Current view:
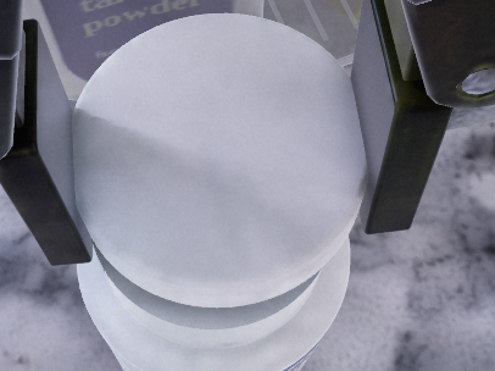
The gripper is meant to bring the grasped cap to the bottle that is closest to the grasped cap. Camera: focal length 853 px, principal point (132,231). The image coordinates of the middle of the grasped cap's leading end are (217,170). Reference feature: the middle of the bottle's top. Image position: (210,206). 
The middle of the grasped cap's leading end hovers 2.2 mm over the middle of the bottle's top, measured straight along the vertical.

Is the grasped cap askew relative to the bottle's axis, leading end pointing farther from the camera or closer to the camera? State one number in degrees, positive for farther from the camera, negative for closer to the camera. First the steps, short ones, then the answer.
If it were straight, the grasped cap would be seen about 22° from end-on
It's seen about 25° from end-on
Its tail end leans 25 - 22 = 3° farther from the camera, so its leading end points closer to the camera
Final answer: -3
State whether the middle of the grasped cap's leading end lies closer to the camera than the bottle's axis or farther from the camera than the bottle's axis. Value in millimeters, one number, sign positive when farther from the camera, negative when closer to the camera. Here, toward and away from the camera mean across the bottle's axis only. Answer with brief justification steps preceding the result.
Leading end at (217,170), bottle at (210,206)
Gap along the axis ≈ 2.2 mm
Pushed straight on, it lands at (217,175)
Its miss has a component of 31.2 px farther from the camera
Scale that way ≈ 5.71 px/mm
Offset = 31.2 / 5.71 = 5.5 mm
Final answer: 5.5
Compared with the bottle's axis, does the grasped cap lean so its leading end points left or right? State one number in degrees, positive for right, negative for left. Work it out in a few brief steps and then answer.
Leading end at (217,170)
10 mm back along its center line: (215,142)
If it were straight, that would be at (217,145)
The difference has a component of 2.5 px left
At about 6.61 px/mm, that's 2.5 / 6.61 = 0.4 mm
Its tail end leans asin(0.4 / 10) = 2° that way, so its leading end points right
Final answer: 2
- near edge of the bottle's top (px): (209,330)
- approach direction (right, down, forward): [0.09, 0.30, 0.95]
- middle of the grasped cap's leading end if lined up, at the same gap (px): (210,202)
